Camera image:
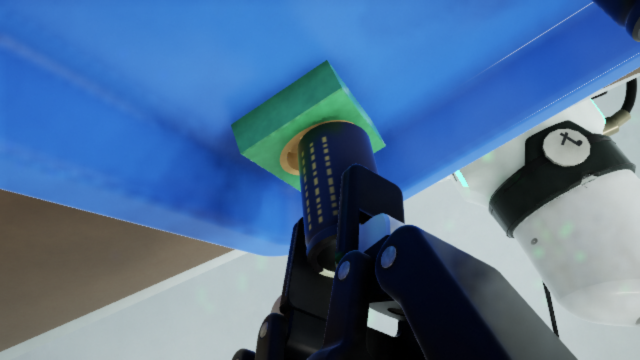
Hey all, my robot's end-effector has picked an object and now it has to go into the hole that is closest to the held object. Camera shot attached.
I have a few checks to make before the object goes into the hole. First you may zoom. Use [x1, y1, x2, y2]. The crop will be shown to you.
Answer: [230, 60, 410, 240]
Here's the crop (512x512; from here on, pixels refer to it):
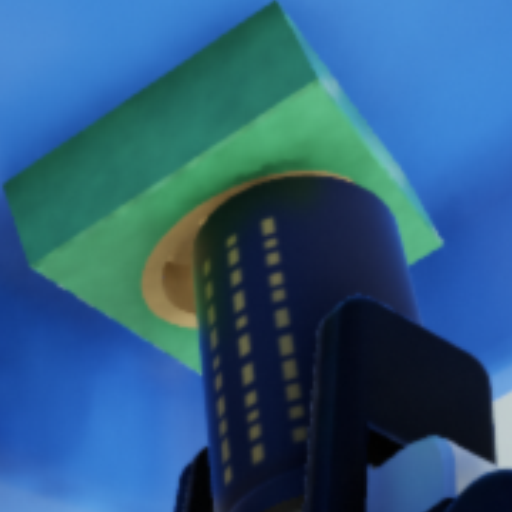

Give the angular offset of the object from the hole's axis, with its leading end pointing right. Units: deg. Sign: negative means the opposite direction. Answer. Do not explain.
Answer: 11

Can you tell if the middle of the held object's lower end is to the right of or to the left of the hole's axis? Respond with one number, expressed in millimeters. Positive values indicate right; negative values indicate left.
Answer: 5.3

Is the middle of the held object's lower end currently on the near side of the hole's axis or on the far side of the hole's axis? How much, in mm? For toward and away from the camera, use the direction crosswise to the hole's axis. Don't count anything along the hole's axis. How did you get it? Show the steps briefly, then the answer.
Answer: Leading end at [295, 249], hole at [258, 255]
Gap along the axis ≈ 6.7 mm
Pushed straight in, it lands at [278, 214]
Its miss has a component of 28.5 px to the near side
Scale that way ≈ 3.61 px/mm
Offset = 28.5 / 3.61 = 7.9 mm
Final answer: 7.9 mm to the near side

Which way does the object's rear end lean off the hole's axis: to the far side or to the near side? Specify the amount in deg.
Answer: 13 deg to the near side
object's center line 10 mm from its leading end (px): [303, 299]
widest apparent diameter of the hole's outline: 204 px
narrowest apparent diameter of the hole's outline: 110 px
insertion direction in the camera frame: [-0.35, -0.81, 0.48]
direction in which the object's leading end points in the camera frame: [-0.10, -0.76, 0.64]
